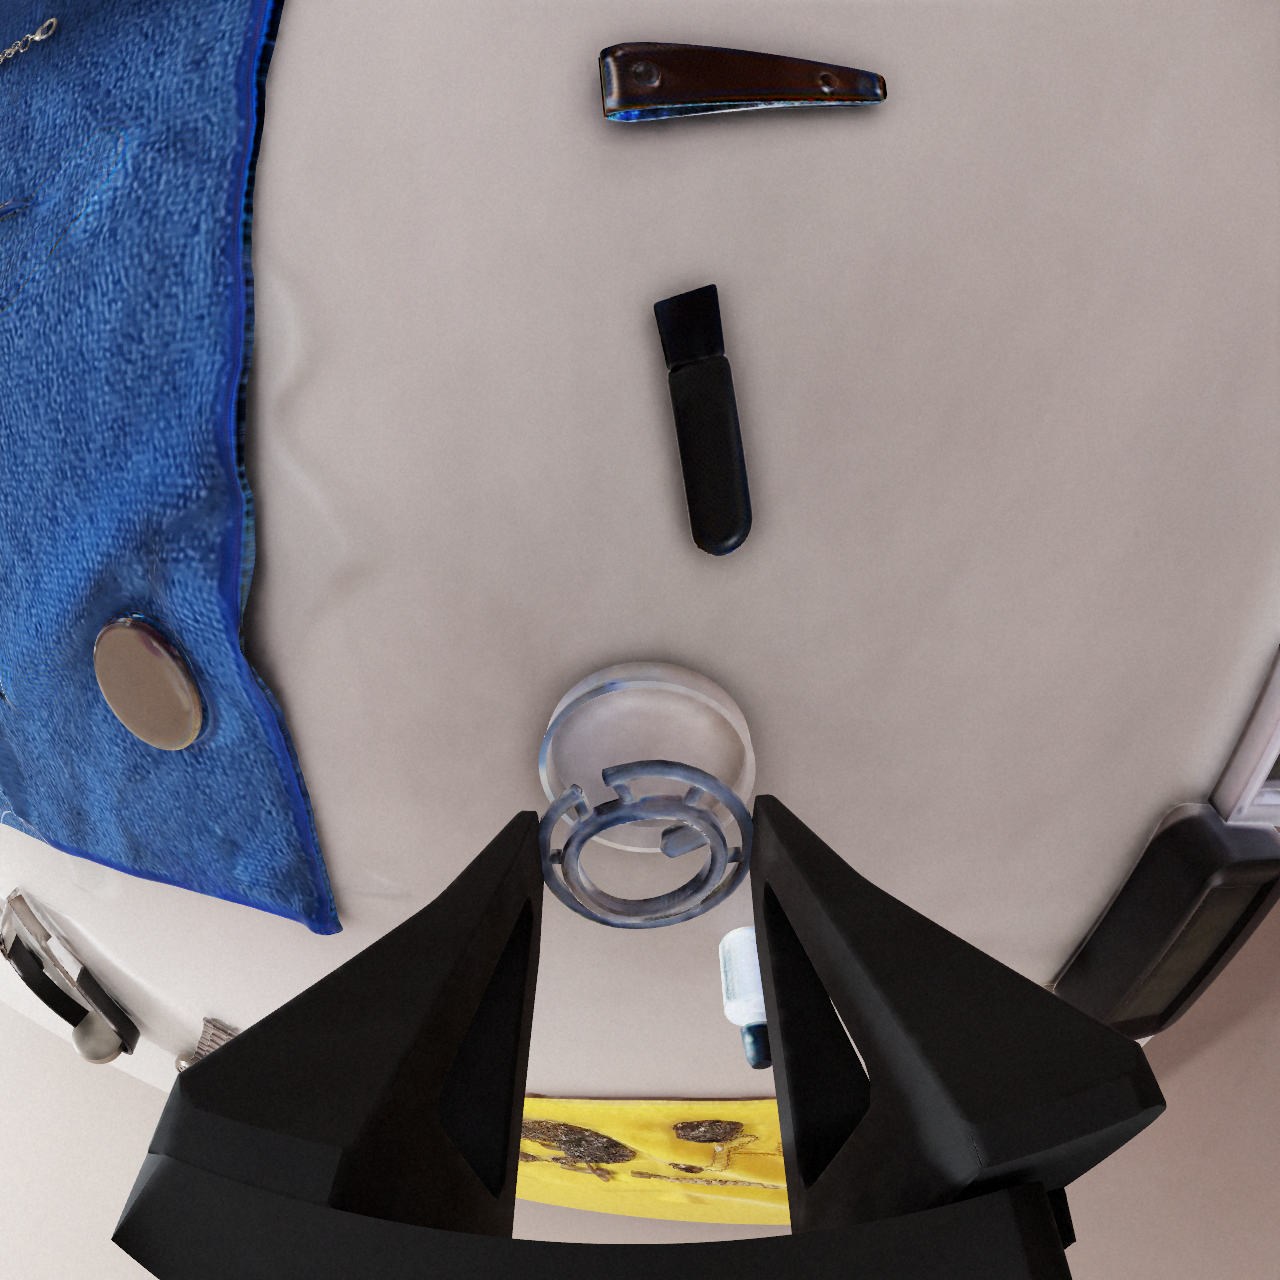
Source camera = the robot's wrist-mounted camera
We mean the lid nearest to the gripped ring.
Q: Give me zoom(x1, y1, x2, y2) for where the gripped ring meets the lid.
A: zoom(370, 470, 890, 990)
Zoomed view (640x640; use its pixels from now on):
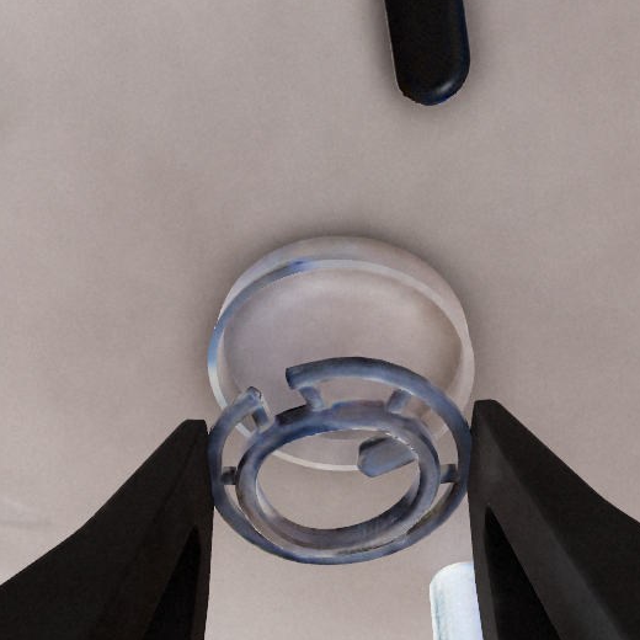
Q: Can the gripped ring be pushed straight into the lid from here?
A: Not yet. Tilt the gripped ring's back end 3 degrees left, pivoting on its leading end. Shift the gripped ring 6.9 mm away from the camera. Then slide it straight in.
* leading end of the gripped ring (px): (334,465)
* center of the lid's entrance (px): (340,375)
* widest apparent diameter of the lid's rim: 250 px
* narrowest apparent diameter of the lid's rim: 196 px
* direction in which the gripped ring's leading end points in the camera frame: [-0.01, -0.42, 0.91]
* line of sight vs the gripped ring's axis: 43 degrees
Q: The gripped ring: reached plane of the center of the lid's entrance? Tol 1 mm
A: no
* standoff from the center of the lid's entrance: 30.1 mm
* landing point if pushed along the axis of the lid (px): (341,343)
